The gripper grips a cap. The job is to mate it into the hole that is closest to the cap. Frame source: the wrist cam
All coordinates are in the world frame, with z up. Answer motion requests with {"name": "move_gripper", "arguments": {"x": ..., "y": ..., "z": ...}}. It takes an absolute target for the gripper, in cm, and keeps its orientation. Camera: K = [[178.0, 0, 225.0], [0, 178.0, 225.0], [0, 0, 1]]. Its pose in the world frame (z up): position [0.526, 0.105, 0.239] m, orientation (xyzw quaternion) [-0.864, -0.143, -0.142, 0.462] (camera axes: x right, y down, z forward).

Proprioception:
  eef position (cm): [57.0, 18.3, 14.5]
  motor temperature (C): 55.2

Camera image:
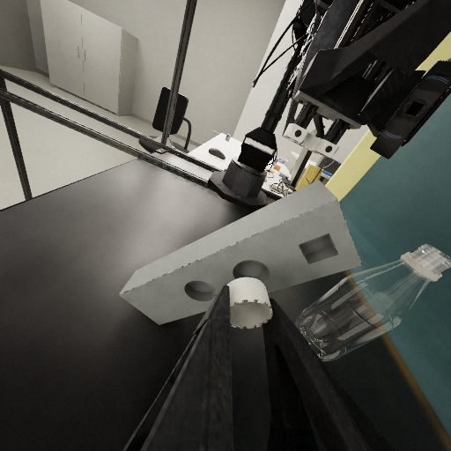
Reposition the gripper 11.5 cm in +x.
{"name": "move_gripper", "arguments": {"x": 68.5, "y": 18.3, "z": 14.5}}
